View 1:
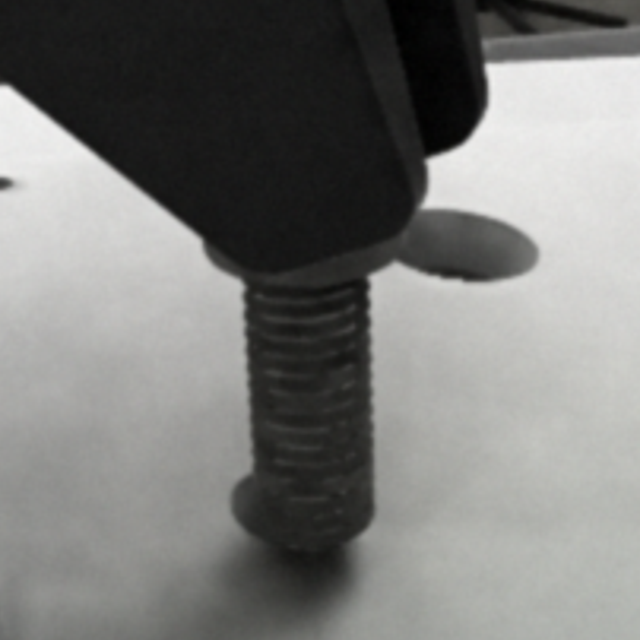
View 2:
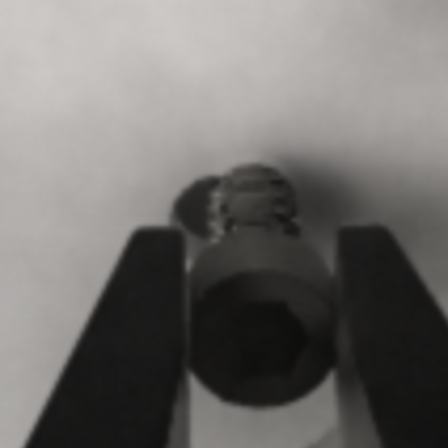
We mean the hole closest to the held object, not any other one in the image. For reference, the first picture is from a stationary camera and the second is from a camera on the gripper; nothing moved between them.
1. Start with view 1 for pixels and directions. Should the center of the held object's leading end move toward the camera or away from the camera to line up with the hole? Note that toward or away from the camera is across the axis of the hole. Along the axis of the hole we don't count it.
Away

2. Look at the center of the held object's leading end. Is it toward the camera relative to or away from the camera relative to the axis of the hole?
Toward

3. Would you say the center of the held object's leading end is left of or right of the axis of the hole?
Right

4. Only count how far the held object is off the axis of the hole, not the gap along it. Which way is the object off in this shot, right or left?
It's off to the right.

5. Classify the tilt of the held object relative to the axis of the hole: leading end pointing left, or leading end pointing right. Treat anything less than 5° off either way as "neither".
Right

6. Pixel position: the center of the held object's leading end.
[315, 516]

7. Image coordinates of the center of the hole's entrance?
[292, 504]

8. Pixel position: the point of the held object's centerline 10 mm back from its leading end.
[309, 389]

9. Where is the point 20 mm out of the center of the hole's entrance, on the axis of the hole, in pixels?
[316, 257]

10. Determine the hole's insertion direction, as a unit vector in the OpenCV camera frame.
[-0.04, 0.92, 0.39]

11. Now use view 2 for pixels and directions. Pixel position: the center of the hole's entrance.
[218, 223]

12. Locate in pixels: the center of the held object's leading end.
[251, 202]

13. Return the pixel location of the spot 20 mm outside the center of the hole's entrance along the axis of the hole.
[222, 289]

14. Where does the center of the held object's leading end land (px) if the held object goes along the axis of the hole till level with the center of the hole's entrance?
[250, 196]

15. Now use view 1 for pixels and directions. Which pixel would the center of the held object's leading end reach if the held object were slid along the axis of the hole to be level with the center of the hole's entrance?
[312, 539]

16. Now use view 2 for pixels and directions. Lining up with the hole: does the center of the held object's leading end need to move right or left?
Left

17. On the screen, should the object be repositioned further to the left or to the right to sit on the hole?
It should be repositioned further to the left.

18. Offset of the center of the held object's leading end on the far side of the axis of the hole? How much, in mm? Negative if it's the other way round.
-2

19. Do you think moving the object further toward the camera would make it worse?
Yes
